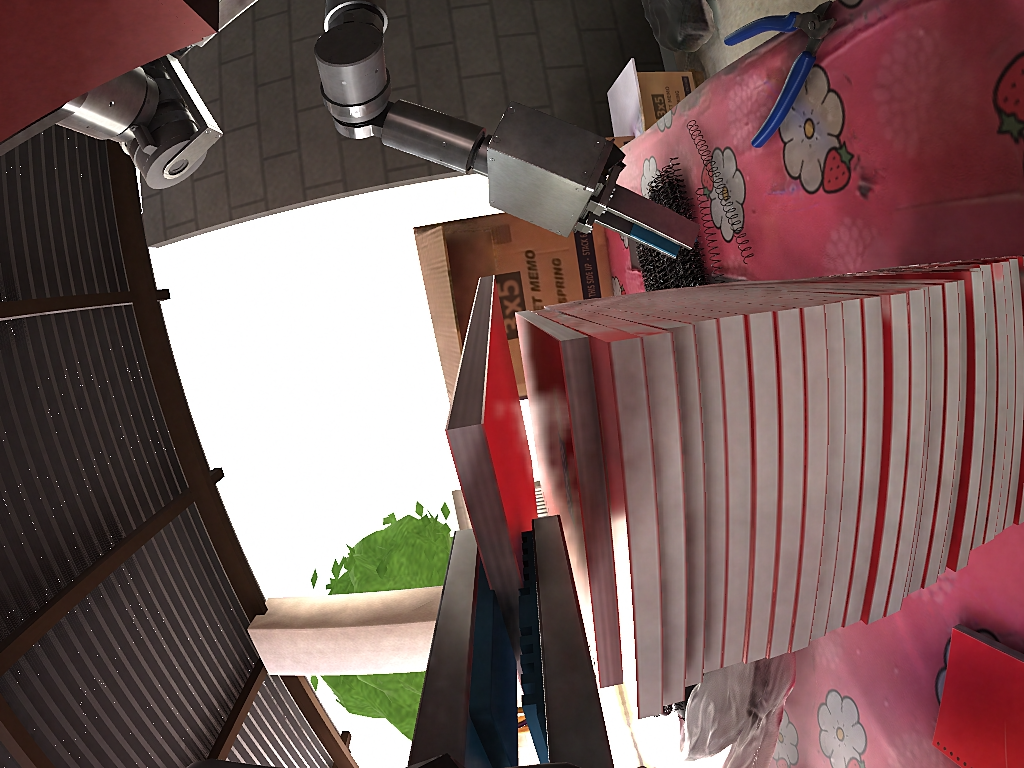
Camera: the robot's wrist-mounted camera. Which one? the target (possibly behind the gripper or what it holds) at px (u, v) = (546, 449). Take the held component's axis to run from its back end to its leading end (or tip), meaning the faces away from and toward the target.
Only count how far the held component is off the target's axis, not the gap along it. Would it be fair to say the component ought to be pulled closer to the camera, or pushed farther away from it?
pushed
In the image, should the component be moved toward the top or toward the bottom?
Bottom
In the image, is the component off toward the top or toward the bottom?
Top
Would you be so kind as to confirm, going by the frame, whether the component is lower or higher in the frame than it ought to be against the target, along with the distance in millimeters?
Higher, 0.7 mm
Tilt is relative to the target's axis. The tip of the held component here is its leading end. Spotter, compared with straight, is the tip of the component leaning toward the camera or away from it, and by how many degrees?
Toward the camera, 5°
